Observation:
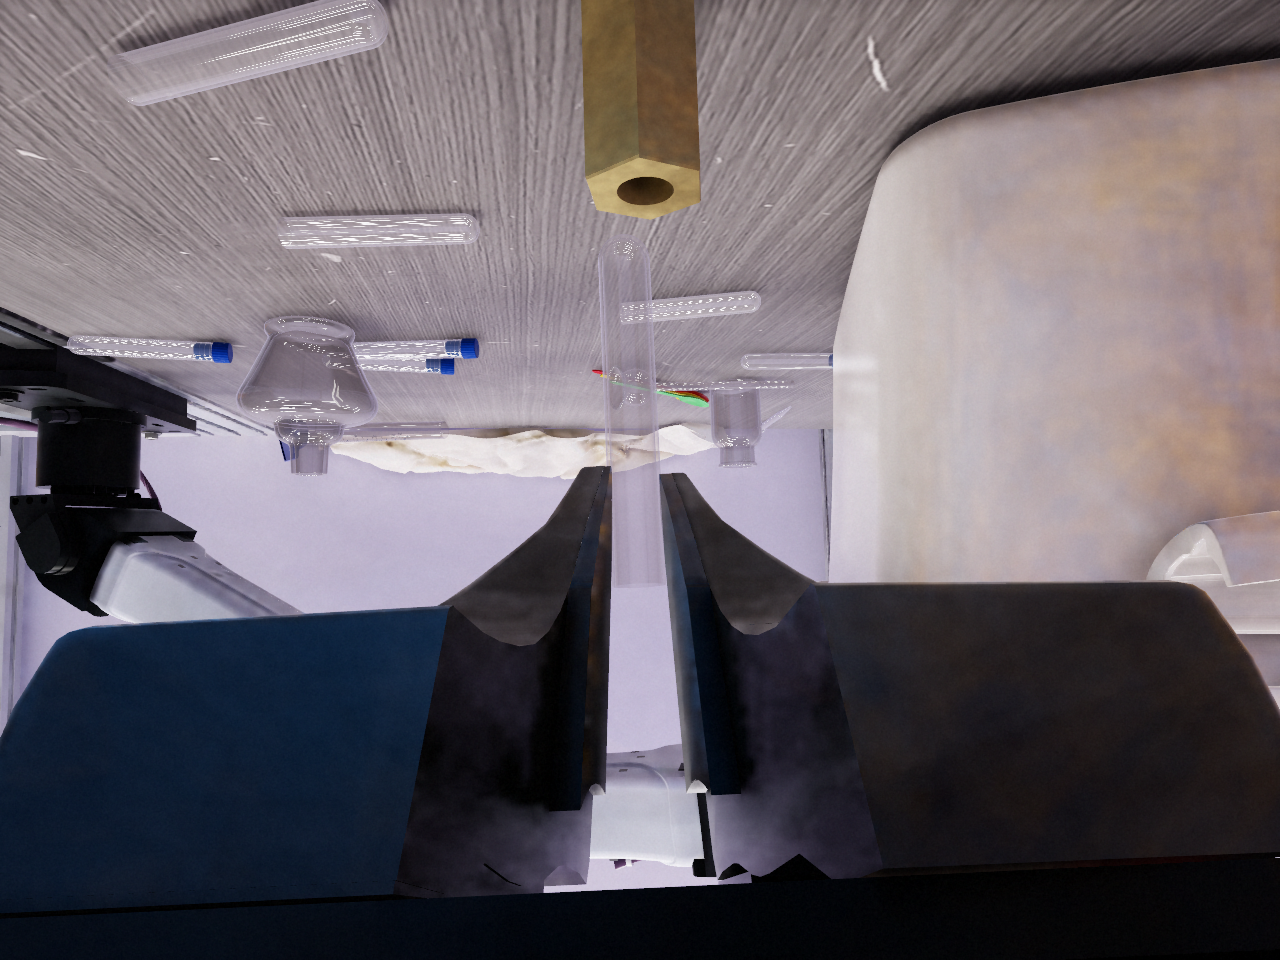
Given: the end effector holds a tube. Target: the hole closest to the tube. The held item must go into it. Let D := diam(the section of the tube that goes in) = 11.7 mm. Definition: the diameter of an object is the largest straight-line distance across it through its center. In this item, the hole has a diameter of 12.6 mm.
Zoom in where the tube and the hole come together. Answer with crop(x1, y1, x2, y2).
crop(480, 120, 820, 460)
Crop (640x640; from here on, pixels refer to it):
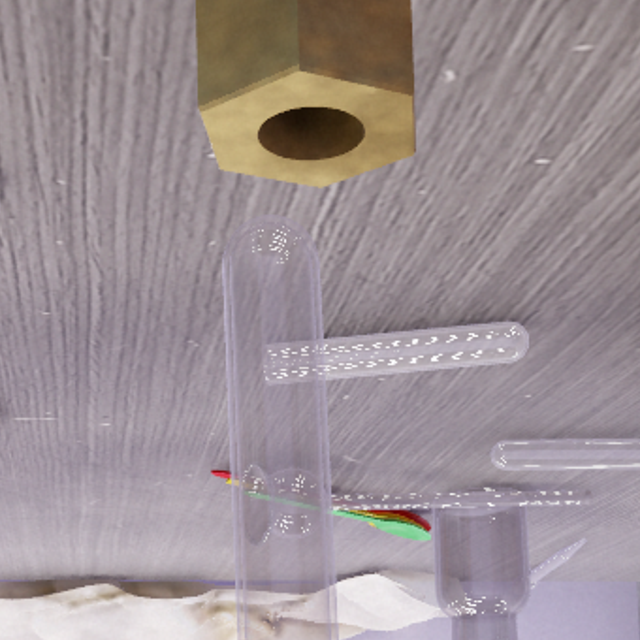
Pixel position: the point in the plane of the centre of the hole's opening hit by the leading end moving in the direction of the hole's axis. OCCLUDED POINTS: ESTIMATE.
(267,151)
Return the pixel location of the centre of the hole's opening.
(311,134)
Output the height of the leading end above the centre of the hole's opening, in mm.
8.4 mm
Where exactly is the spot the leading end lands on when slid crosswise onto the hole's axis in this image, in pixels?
(313,203)
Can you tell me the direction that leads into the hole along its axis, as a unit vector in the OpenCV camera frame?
[-0.03, -1.00, 0.08]
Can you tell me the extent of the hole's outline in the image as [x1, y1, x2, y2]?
[257, 106, 365, 160]
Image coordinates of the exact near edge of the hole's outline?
(311,106)
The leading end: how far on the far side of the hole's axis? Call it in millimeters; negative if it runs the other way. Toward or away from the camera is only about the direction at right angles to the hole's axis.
+3.8
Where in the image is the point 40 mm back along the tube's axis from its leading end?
(284,549)
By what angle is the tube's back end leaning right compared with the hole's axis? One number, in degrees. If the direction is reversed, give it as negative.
+1
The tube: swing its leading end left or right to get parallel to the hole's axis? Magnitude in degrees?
right, 1°
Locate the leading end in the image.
(268,219)
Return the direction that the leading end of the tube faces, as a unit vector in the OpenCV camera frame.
[-0.05, -1.00, 0.07]
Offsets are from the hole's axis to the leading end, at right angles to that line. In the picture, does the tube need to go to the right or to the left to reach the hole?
It needs to go to the right.
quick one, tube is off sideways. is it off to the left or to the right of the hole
to the left
